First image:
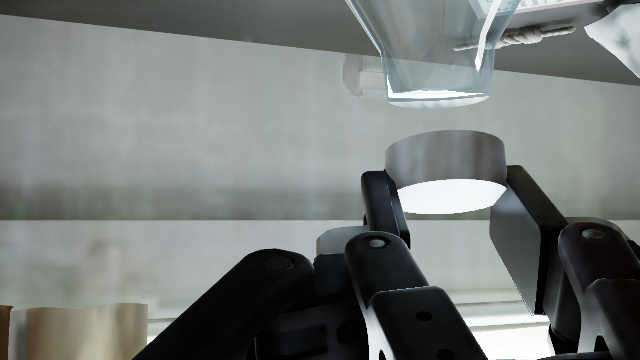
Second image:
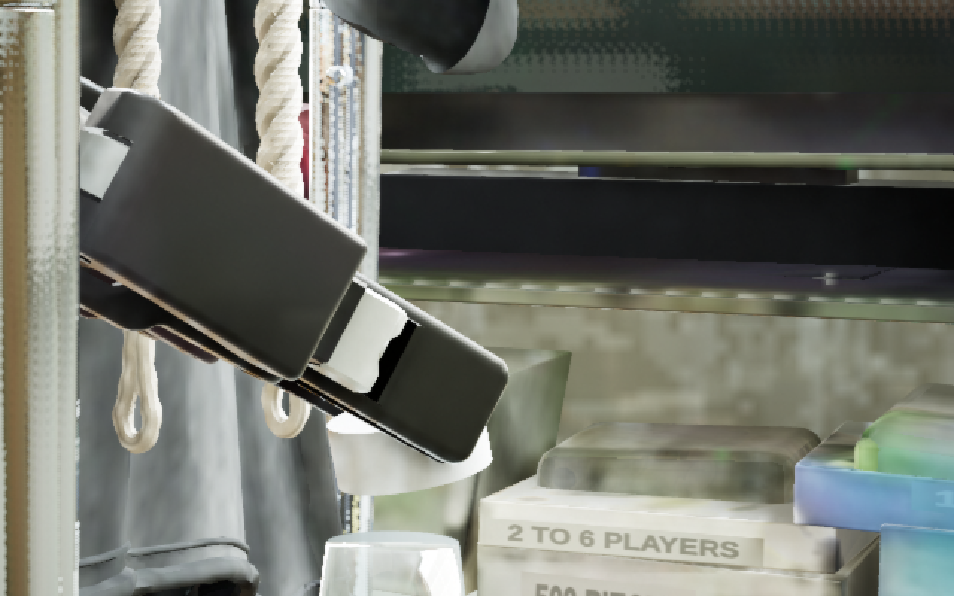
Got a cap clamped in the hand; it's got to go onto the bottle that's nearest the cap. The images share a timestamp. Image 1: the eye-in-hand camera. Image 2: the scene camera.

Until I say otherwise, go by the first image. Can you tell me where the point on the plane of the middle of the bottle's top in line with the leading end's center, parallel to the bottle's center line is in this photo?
[441, 102]
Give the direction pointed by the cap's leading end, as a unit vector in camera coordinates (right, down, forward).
[-0.01, -0.95, 0.31]
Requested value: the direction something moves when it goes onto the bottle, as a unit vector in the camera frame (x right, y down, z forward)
[-0.02, -0.99, 0.12]
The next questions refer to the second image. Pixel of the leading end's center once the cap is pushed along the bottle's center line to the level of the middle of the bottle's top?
[414, 539]
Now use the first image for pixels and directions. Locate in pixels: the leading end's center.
[443, 152]
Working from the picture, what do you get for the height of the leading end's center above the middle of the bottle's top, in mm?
12.8 mm
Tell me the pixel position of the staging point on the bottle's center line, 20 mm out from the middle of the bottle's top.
[441, 178]
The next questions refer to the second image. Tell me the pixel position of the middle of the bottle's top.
[392, 542]
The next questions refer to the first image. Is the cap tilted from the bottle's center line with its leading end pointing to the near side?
no
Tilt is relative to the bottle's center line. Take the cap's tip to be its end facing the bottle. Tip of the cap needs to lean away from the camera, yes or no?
No
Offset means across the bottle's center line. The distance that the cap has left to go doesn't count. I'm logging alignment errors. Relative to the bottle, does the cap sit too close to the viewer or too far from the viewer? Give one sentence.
It sits too far from the viewer.
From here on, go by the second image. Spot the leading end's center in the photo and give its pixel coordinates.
[415, 472]
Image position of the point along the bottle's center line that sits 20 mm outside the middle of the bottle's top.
[393, 437]
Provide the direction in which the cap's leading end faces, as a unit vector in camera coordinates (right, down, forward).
[0.17, 0.97, 0.17]
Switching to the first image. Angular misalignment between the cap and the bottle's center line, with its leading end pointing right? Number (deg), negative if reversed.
-2
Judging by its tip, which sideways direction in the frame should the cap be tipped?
Right
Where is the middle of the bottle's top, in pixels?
[438, 97]
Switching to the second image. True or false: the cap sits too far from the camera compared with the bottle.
True
